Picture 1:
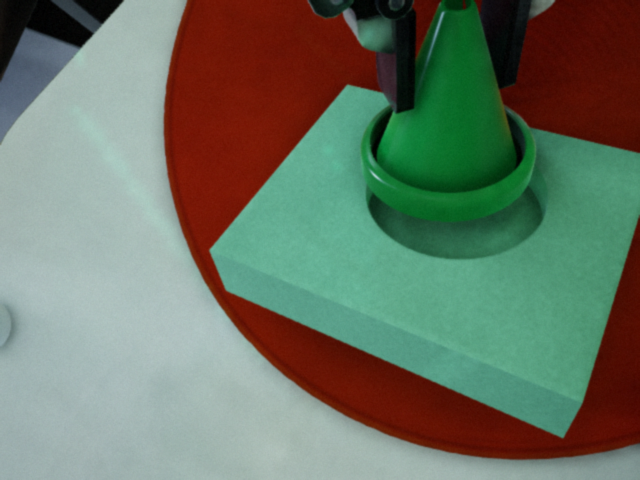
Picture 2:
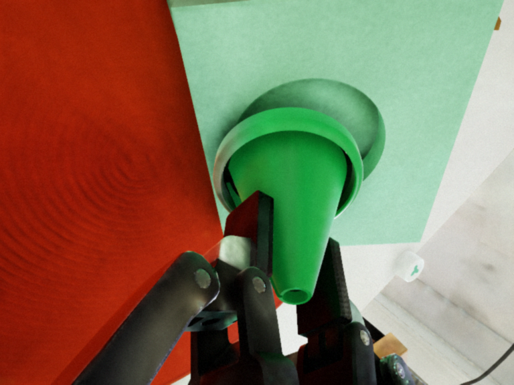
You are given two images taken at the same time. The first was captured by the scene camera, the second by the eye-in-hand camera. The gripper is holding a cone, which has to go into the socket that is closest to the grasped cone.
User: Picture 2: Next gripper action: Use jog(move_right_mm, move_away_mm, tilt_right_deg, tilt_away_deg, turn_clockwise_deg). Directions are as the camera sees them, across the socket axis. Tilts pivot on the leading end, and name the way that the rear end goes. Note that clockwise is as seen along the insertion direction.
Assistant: jog(11.0, -7.7, 0, 1, 0)
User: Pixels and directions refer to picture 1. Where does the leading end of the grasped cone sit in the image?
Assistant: [444, 160]
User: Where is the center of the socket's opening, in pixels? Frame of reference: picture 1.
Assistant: [454, 189]
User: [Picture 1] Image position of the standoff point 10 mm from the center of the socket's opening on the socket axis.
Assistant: [456, 171]
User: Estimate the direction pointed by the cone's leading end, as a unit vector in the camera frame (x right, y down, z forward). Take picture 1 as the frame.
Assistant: [0.10, 0.64, 0.76]
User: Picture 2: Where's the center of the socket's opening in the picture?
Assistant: [307, 150]
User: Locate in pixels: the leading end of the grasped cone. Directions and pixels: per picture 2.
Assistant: [286, 170]
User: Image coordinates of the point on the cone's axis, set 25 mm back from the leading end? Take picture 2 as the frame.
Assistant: [289, 207]
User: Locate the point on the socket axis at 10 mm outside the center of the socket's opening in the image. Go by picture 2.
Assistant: [309, 163]
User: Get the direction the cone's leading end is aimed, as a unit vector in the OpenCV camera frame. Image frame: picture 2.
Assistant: [0.02, -0.68, 0.73]
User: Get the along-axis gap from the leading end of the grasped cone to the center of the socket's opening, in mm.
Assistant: 4
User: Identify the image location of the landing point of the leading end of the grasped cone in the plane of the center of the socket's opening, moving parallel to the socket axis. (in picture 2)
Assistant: [286, 165]
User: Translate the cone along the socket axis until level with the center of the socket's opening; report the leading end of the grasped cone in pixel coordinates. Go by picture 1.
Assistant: [444, 168]
